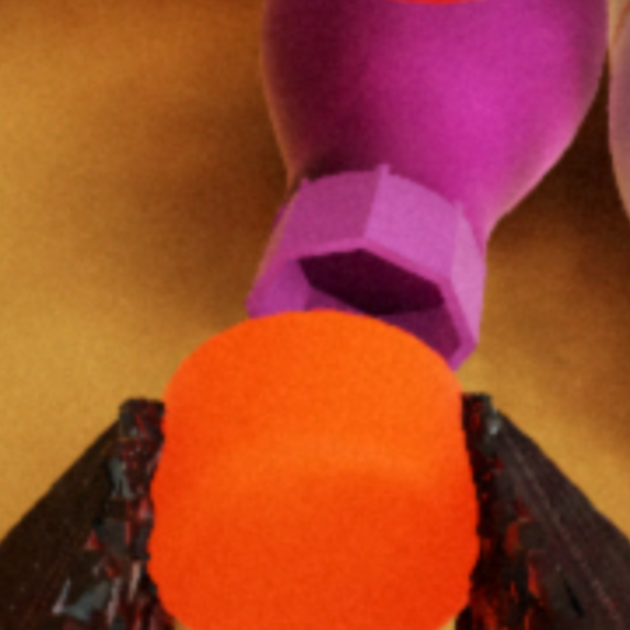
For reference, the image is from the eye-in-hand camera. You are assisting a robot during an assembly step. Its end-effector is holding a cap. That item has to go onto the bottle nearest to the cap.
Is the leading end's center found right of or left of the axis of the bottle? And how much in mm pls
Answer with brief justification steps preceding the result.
Leading end at (313, 430), bottle at (358, 325)
Gap along the axis ≈ 12.9 mm
Pushed straight on, it lands at (339, 333)
Its miss has a component of 16.3 px left
Scale that way ≈ 9.42 px/mm
Offset = 16.3 / 9.42 = 1.7 mm
So: 1.7 mm left
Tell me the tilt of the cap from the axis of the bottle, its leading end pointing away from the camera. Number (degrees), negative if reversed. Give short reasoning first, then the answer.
If it were straight, the cap would be seen about 53° from end-on
It's seen about 47° from end-on
Its tail end leans 53 - 47 = 6° towards the camera, so its leading end points away from the camera
So: 6
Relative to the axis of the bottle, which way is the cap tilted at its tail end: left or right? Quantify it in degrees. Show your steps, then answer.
Leading end at (313, 430)
10 mm back along its center line: (314, 517)
If it were straight, that would be at (289, 520)
The difference has a component of 22.8 px right
At about 11.34 px/mm, that's 22.8 / 11.34 = 2.0 mm
Its tail end leans asin(2.0 / 10) = 12° that way, so its leading end points left
So: 12° right
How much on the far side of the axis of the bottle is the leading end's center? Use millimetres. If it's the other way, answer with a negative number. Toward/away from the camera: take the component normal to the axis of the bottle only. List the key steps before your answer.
Leading end at (313, 430), bottle at (358, 325)
Gap along the axis ≈ 12.9 mm
Pushed straight on, it lands at (339, 333)
Its miss has a component of 12.8 px away from the camera
Scale that way ≈ 6.5 px/mm
Offset = 12.8 / 6.5 = 2.0 mm
So: 2.0
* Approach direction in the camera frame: [0.22, -0.55, 0.81]
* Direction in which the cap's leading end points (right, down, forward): [0.00, -0.49, 0.87]
